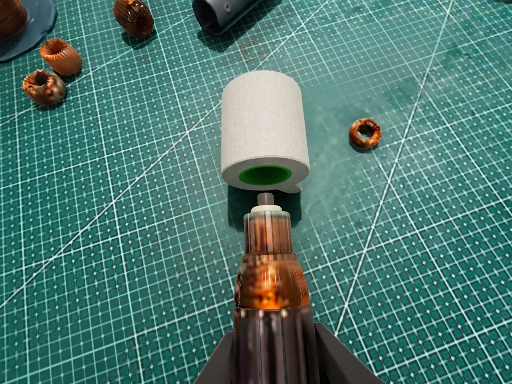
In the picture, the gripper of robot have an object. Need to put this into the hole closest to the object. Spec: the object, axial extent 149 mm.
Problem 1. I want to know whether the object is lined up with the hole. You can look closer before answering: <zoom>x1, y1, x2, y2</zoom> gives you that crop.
<zoom>140, 104, 420, 384</zoom>
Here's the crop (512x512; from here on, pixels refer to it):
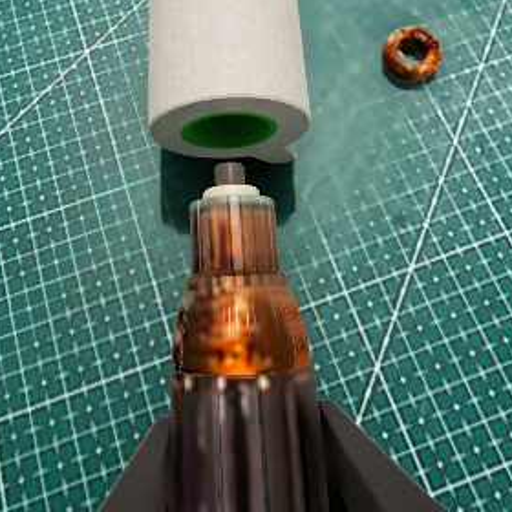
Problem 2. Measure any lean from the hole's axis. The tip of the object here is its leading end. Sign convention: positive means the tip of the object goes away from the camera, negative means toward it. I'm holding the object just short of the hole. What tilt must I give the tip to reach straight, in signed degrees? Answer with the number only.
2
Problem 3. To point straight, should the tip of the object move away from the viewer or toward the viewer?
away
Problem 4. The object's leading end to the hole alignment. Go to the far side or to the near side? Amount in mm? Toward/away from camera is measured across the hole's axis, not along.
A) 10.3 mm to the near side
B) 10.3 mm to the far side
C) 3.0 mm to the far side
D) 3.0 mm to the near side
C
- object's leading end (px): [229, 165]
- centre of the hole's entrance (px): [229, 132]
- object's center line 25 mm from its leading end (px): [235, 275]
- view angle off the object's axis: 74 deg
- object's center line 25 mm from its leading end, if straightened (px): [235, 275]
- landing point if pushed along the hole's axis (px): [227, 127]
